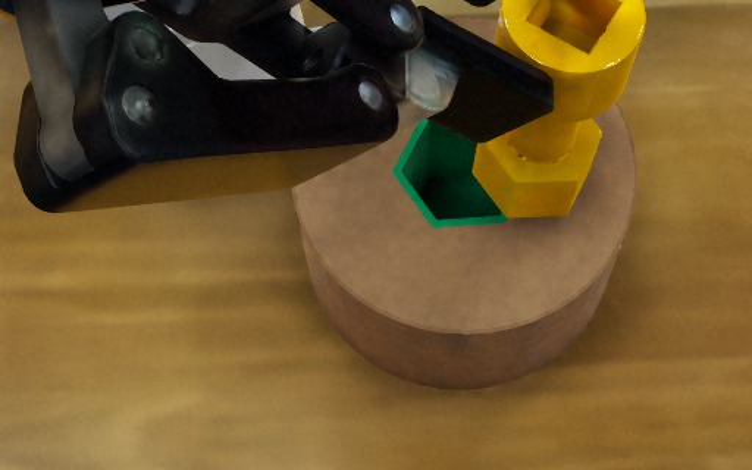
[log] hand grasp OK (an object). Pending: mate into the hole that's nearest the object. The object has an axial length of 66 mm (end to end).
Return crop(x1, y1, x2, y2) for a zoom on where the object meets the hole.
crop(302, 0, 752, 450)
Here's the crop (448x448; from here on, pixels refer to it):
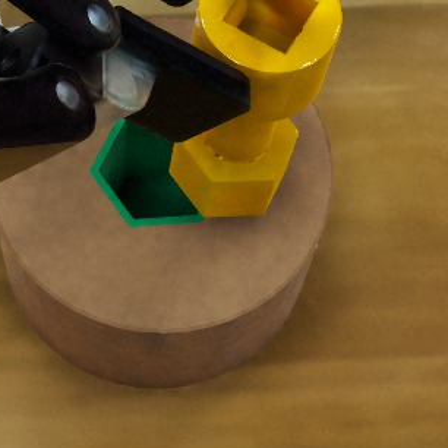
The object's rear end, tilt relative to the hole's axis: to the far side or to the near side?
Far side
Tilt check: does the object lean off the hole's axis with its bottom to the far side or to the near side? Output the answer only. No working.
Near side
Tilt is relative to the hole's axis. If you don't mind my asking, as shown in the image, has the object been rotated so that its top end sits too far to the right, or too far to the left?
Its top end sits 2° too far to the right.
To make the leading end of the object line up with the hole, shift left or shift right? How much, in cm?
Left, 1.6 cm
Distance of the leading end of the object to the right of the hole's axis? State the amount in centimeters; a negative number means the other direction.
+1.6
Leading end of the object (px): (227, 170)
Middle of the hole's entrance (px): (160, 166)
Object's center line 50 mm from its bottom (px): (257, 56)
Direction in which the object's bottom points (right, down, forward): [-0.02, 0.43, 0.90]
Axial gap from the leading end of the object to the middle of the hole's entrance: 0.2 cm
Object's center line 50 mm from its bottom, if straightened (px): (245, 74)
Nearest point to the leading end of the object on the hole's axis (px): (160, 163)
